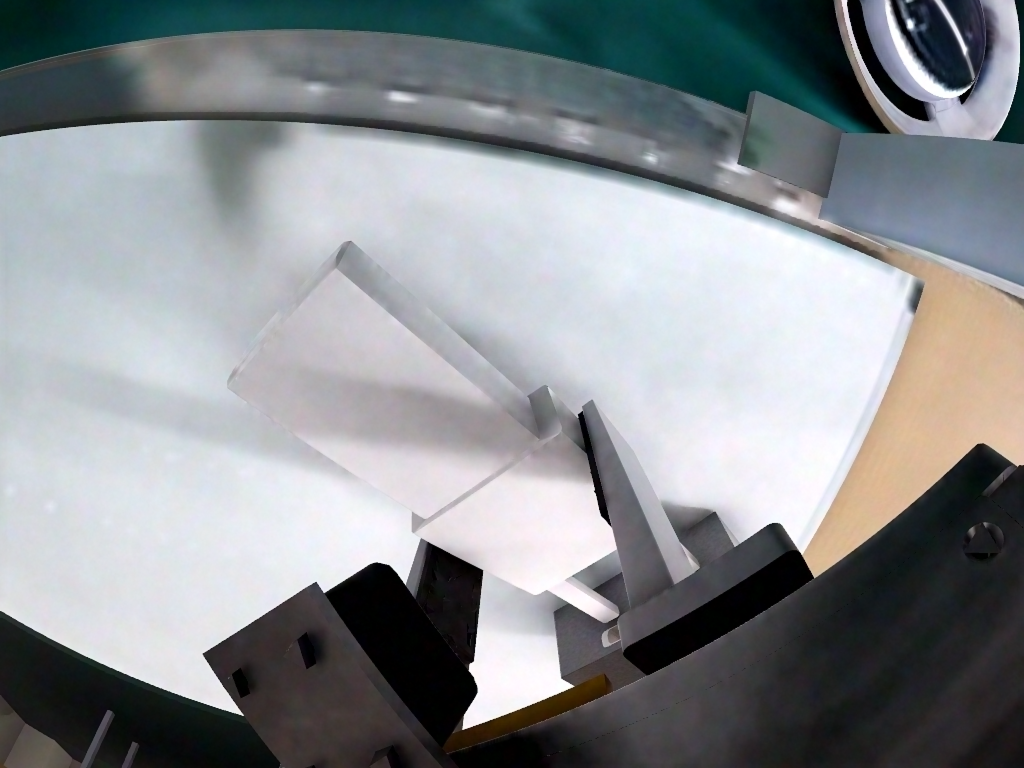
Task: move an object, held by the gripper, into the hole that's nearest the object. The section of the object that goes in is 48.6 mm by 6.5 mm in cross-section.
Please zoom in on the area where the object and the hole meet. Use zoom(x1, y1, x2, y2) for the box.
zoom(290, 198, 860, 768)
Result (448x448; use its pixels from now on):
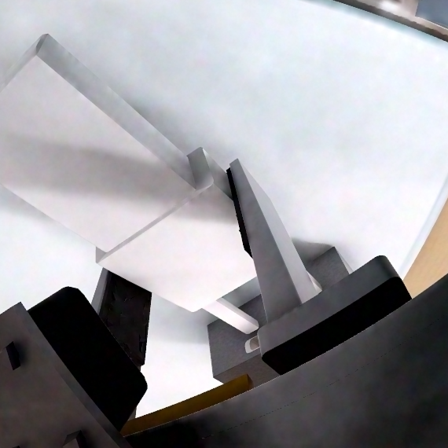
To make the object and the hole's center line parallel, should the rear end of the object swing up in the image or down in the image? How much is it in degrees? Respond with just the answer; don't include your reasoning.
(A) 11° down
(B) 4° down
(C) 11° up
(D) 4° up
D
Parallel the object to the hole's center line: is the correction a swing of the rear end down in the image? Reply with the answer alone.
no
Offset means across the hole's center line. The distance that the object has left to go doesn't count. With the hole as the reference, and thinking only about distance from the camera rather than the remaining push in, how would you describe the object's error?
Further from the camera than the target
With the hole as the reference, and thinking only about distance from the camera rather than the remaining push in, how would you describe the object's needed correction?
Closer to the camera
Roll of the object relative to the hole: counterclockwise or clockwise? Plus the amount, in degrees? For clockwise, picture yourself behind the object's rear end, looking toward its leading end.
0°
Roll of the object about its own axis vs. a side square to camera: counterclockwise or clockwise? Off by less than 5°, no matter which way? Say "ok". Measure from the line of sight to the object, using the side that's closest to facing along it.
clockwise
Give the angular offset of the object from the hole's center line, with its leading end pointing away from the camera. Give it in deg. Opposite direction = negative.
+10
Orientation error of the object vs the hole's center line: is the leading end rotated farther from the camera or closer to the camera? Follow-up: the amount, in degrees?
farther, 10°
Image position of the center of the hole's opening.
(289, 324)
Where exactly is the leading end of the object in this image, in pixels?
(282, 309)
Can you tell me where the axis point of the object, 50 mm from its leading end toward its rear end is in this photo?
(232, 275)
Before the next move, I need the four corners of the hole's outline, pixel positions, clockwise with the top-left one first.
(248, 340), (327, 293), (332, 304), (250, 351)
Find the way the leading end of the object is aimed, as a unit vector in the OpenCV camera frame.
[0.63, 0.59, 0.50]
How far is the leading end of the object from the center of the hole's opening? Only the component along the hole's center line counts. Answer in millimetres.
1.4 mm
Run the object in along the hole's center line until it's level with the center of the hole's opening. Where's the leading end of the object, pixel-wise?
(283, 311)
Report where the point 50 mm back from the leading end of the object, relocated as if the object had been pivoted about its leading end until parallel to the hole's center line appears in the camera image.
(227, 260)
